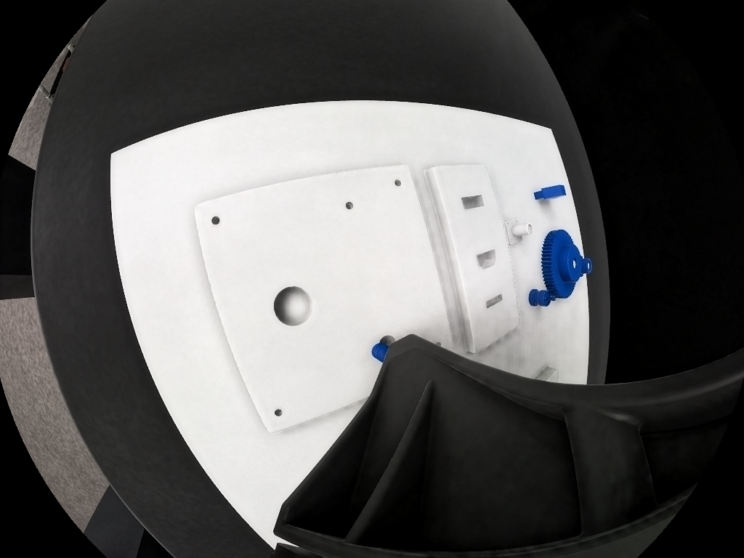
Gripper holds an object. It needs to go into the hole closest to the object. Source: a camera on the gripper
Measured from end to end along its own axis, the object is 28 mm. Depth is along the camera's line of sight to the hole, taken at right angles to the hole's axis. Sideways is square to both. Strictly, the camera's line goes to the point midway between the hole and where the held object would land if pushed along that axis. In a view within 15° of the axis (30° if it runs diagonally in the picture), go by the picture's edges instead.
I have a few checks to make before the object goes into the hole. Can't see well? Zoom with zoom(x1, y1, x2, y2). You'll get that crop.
zoom(330, 300, 430, 400)
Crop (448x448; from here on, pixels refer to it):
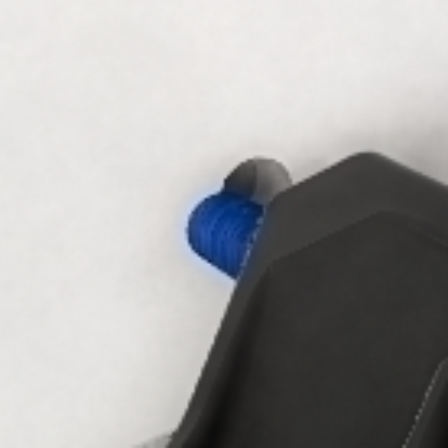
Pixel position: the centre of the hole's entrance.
(258, 197)
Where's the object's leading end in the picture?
(220, 225)
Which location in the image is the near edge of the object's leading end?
(190, 209)
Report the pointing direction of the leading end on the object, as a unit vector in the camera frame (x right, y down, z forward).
[-0.39, -0.01, 0.92]
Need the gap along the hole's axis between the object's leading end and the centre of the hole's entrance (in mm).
3 mm
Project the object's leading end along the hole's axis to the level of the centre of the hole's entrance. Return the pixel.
(210, 220)
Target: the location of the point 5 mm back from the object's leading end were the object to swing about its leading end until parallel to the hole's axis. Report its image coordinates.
(240, 236)
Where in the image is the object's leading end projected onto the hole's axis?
(268, 201)
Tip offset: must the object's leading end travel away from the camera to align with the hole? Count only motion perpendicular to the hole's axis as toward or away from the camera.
Yes
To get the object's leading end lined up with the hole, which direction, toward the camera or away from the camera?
Away
